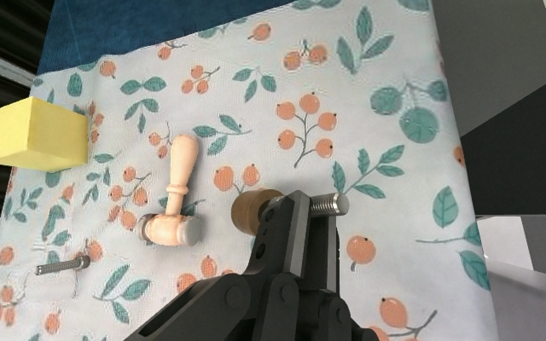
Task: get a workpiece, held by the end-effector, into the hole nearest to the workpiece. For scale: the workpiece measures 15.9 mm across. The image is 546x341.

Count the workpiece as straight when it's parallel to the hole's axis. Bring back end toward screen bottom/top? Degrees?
Toward screen bottom, 6.2°
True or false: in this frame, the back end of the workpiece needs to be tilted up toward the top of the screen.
False
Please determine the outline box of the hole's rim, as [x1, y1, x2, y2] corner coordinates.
[257, 199, 283, 229]
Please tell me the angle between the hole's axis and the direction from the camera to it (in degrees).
28.8
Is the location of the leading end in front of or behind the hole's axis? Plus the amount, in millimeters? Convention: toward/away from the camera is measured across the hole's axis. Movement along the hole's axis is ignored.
9.0 mm in front
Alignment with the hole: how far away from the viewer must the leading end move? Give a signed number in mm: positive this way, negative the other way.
9.0
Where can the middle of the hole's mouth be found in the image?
(271, 214)
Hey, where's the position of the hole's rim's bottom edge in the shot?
(269, 229)
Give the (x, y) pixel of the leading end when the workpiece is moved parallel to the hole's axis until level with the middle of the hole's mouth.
(260, 208)
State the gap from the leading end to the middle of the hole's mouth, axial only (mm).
23.9
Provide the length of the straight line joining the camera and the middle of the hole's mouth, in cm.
15.9 cm
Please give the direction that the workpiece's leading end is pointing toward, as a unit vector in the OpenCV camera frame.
[-0.52, 0.21, 0.83]
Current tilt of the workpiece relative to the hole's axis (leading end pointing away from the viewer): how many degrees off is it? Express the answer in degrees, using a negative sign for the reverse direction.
-1.7
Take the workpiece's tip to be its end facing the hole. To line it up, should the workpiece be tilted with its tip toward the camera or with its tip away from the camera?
Tilt it 1.7° with its tip away from the camera.
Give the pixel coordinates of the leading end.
(277, 210)
